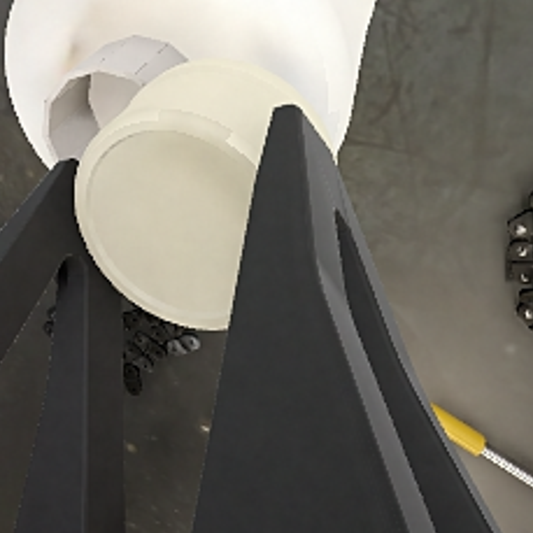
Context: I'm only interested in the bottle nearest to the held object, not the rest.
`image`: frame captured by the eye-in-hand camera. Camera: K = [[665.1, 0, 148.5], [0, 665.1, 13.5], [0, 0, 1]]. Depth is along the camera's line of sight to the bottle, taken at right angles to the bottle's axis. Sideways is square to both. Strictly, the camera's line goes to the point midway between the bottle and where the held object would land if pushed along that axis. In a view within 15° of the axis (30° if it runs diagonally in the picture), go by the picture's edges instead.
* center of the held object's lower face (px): (226, 159)
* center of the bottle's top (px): (109, 137)
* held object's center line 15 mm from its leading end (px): (199, 196)
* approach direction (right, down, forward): [0.35, -0.26, 0.90]
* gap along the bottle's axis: 8 mm
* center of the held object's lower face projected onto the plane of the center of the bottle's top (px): (236, 141)
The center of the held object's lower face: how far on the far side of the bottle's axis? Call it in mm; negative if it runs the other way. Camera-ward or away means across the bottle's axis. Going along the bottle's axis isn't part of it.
-18
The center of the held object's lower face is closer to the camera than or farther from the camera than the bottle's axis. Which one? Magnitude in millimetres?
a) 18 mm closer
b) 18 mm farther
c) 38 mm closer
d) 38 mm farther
a
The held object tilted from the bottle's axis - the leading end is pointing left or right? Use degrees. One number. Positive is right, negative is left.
4
